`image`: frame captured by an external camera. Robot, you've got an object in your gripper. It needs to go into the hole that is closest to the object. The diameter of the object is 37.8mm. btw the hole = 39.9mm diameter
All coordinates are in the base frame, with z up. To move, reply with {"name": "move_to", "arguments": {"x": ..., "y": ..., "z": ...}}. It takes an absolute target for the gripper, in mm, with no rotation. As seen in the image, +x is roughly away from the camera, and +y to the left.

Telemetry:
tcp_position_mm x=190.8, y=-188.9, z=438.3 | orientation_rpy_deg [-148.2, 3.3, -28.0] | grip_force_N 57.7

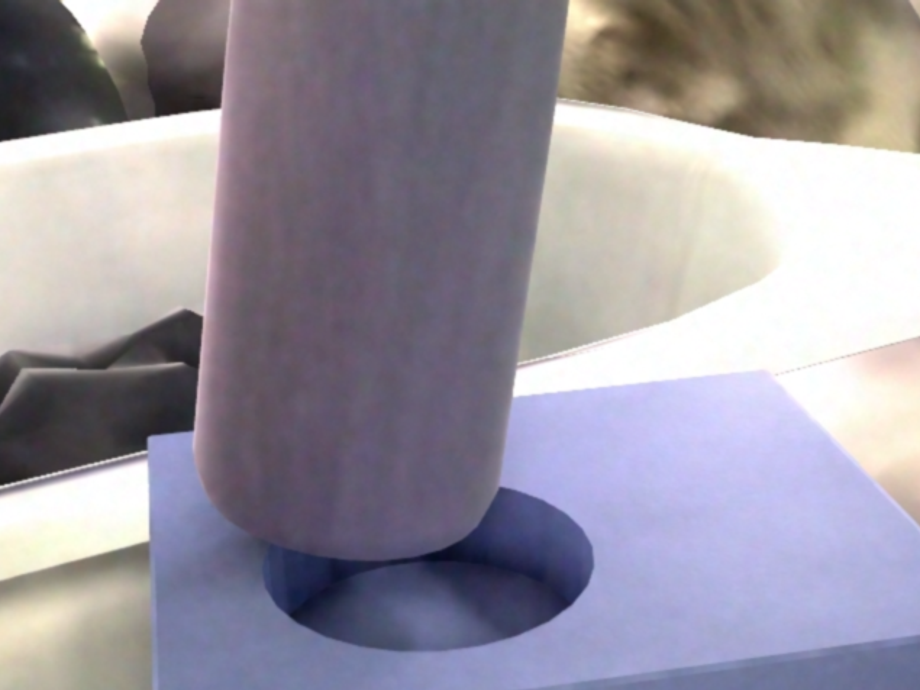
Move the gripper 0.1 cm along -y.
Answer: {"name": "move_to", "arguments": {"x": 190.8, "y": -189.9, "z": 438.3}}
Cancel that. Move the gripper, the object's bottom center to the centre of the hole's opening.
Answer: {"name": "move_to", "arguments": {"x": 180.6, "y": -198.4, "z": 433.4}}
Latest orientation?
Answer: [-148.2, 3.3, -28.0]
